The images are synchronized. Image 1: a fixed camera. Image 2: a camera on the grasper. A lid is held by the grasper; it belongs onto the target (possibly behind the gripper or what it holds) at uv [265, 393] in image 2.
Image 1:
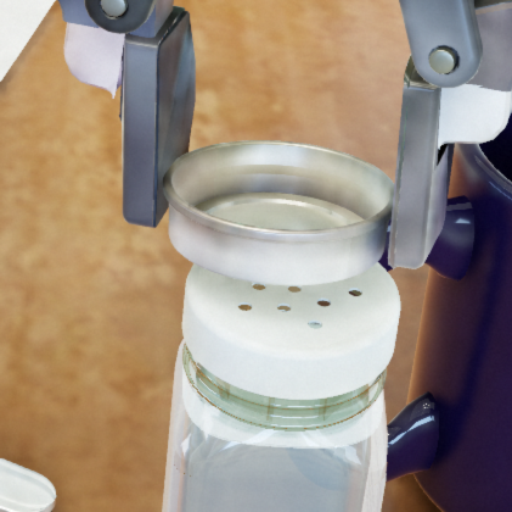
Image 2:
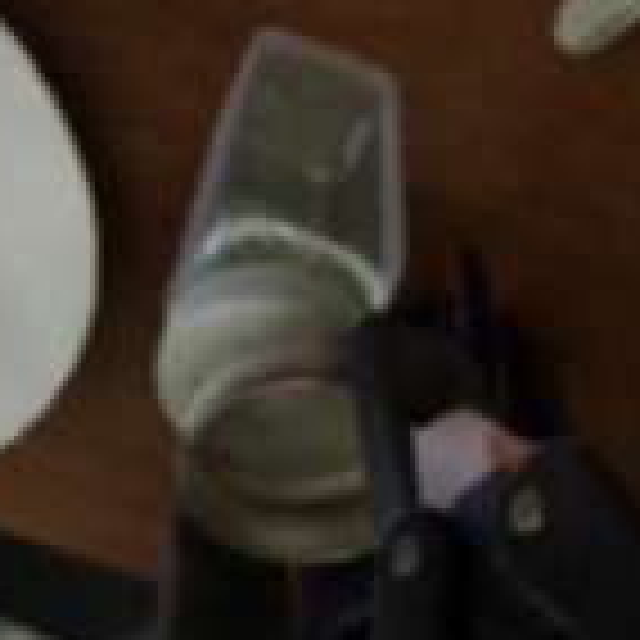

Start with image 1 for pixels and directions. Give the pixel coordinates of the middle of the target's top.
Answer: (294, 288)
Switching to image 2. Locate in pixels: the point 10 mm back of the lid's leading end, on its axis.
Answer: (312, 471)
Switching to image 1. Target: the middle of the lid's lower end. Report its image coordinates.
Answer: (277, 239)
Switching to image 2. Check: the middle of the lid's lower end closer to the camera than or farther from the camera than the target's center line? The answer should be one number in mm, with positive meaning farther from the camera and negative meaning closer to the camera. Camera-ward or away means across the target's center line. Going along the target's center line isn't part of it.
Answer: -1.7
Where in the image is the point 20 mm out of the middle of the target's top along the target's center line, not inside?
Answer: (253, 488)
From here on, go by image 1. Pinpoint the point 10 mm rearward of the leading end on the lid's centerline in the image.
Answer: (281, 190)
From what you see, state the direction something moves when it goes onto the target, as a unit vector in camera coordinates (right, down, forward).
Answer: [-0.14, 0.82, 0.55]
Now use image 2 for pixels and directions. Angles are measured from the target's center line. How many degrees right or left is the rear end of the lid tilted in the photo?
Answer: 10° right.
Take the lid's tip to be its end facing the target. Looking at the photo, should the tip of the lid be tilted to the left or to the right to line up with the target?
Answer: To the right.
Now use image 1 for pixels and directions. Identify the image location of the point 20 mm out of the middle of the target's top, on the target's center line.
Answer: (305, 199)
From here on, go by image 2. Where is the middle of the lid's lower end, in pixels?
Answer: (305, 420)
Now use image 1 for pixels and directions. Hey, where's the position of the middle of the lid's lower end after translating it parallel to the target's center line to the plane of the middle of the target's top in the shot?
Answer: (273, 266)
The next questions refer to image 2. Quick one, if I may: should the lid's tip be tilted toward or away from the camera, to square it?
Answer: Away
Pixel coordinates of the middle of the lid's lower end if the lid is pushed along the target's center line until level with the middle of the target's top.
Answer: (307, 392)
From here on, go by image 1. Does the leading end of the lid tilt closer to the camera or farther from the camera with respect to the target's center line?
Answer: Closer
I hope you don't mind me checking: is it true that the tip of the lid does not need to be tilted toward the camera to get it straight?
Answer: Yes
